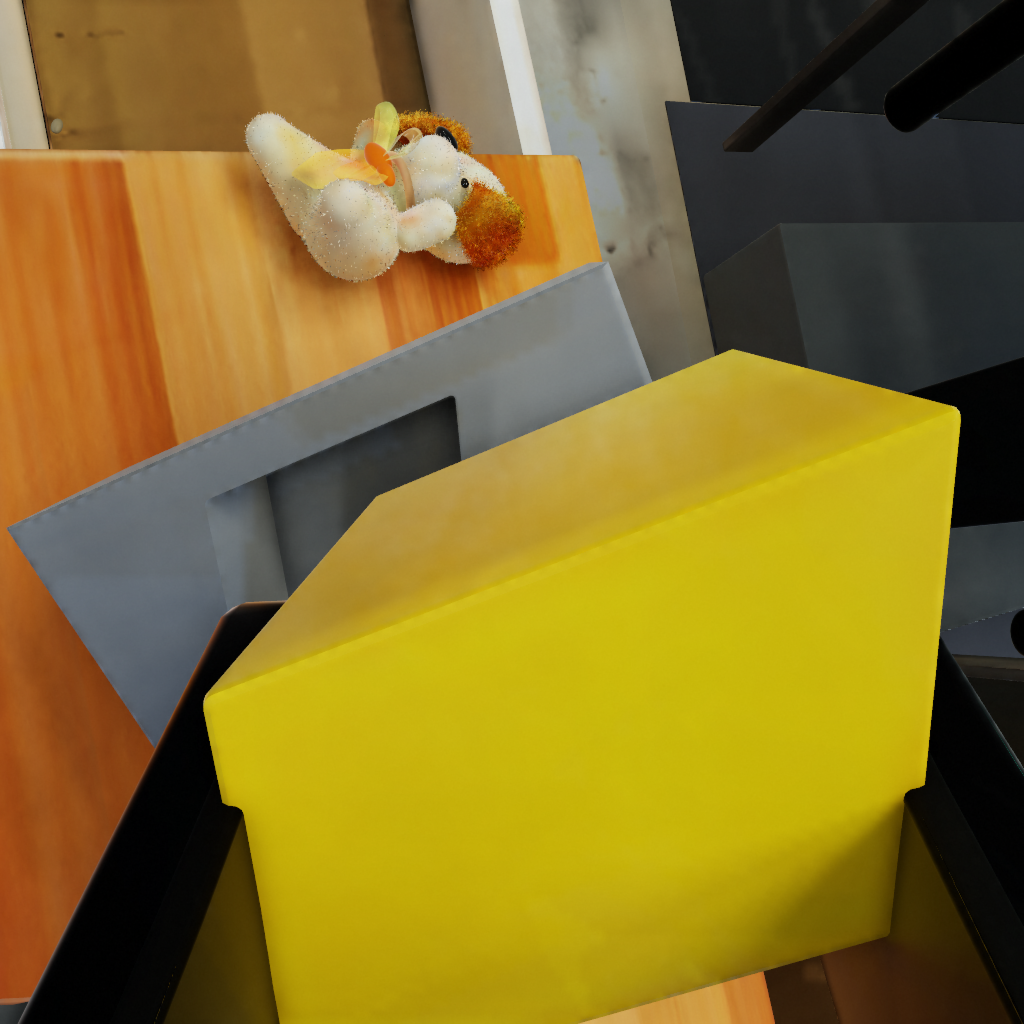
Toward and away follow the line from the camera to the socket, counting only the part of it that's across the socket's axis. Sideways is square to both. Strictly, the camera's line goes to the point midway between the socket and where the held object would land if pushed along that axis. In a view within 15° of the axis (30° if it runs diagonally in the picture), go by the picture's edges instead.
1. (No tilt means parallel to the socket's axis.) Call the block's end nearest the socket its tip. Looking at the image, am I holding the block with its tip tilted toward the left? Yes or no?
No
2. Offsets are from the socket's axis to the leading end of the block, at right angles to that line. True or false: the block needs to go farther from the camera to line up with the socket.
True
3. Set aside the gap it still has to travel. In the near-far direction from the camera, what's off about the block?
It's too near the camera.
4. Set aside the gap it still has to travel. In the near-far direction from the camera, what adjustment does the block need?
Move it farther from the camera.
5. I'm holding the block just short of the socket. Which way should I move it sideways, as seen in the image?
Left.
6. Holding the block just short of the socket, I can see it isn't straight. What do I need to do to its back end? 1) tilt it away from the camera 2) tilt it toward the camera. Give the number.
1
